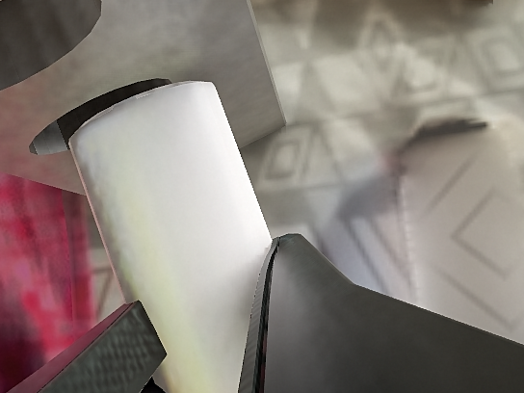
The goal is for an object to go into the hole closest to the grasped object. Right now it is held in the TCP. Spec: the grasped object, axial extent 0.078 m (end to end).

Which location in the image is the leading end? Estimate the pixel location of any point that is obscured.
(138, 108)

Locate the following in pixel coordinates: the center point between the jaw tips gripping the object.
(223, 299)

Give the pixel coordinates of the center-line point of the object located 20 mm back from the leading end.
(180, 226)

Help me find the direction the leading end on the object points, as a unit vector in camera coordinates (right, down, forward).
[-0.34, -0.94, 0.07]

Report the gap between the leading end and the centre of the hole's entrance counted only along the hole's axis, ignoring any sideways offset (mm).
2

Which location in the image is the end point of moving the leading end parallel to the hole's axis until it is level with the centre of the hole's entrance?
(132, 94)

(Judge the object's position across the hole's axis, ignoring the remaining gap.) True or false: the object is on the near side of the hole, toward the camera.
True

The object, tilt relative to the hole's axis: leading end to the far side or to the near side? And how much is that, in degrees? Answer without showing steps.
5° to the near side

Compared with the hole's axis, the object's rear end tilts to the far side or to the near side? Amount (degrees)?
5° to the far side

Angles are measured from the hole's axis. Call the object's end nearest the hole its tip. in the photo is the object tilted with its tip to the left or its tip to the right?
right

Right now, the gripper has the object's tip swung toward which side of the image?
Right
